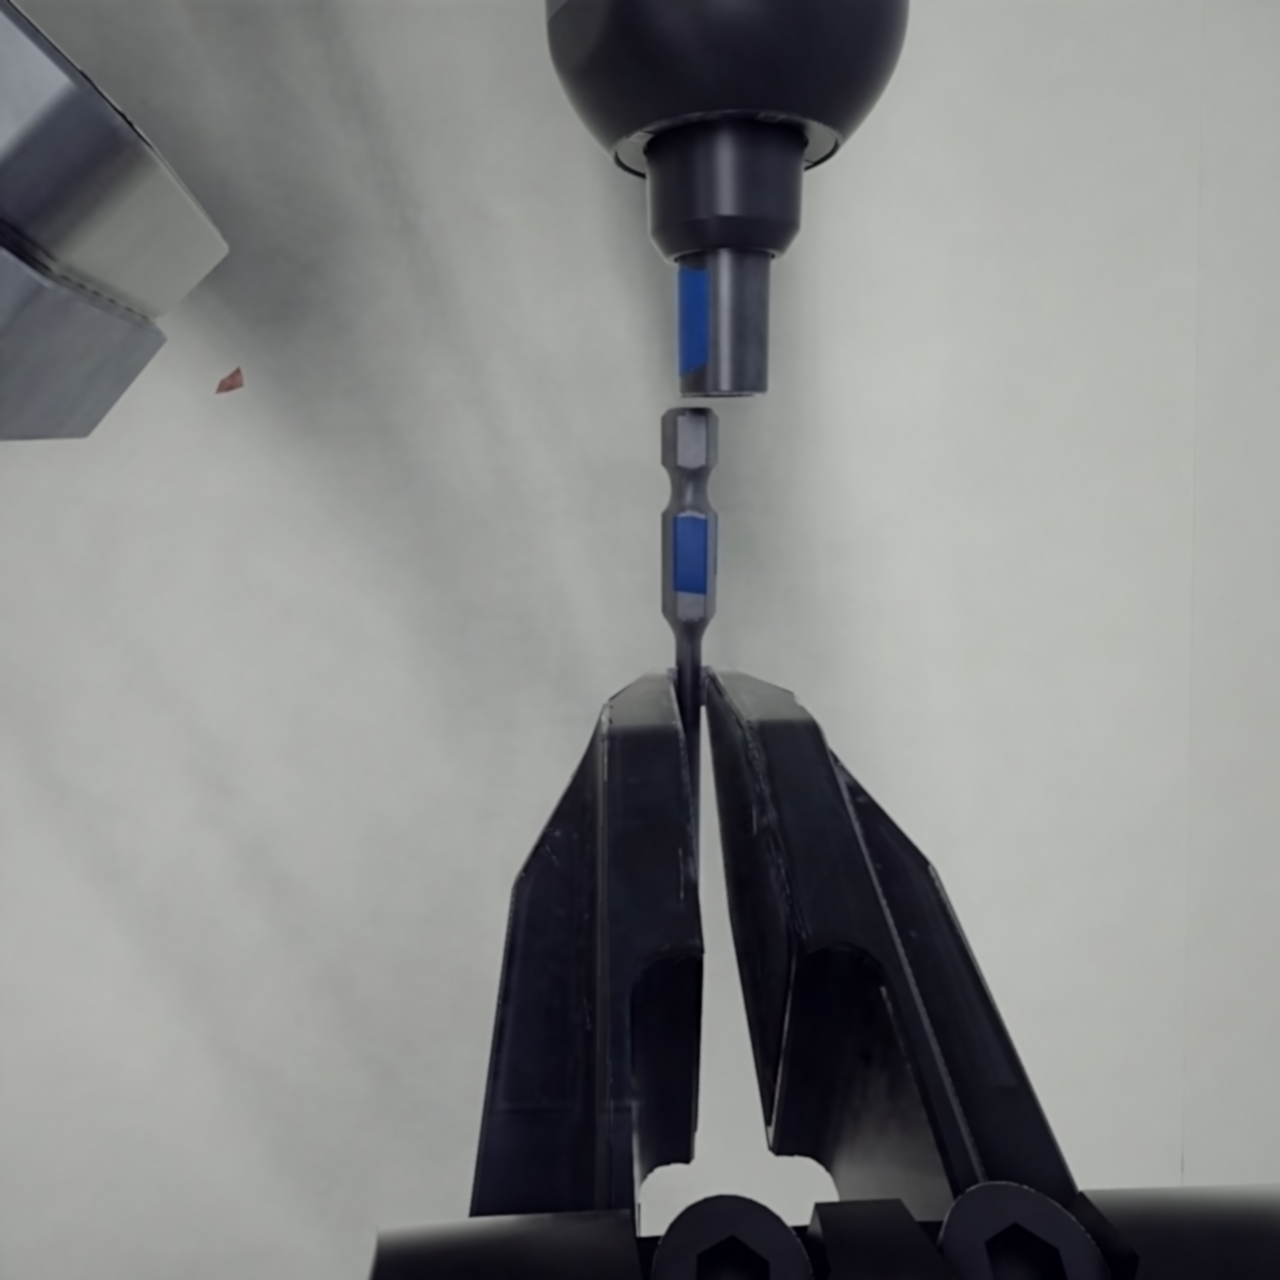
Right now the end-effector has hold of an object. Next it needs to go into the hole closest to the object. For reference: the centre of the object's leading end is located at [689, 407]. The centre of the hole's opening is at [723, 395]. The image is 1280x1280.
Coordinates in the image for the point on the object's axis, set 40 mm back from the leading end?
[688, 719]

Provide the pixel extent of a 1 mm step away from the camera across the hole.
0.3

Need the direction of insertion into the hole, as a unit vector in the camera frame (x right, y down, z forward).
[-0.02, -0.97, -0.26]

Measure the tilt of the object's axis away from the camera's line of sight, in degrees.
88 degrees

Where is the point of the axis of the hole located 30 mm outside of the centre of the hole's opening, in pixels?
[721, 649]

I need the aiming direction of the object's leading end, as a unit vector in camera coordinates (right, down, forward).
[-0.01, -0.97, -0.24]

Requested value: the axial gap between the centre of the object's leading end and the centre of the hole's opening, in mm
1.1 mm

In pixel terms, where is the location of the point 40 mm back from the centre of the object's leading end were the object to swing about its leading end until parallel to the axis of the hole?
[690, 716]

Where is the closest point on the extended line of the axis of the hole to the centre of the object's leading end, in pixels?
[723, 406]

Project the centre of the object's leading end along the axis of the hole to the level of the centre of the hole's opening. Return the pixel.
[689, 398]

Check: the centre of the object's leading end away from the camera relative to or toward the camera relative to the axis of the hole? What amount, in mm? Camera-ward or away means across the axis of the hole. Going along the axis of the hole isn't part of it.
Can't tell exactly from this view: somewhere between 1.0 mm toward and 12.0 mm away. I'd look again from closer, or from another side.

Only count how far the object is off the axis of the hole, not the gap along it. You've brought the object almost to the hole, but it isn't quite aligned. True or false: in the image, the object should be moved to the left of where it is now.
False

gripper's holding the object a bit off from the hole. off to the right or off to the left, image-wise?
to the left

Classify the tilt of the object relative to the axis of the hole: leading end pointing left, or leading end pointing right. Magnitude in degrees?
0 degrees

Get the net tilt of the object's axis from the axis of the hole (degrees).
1 degree
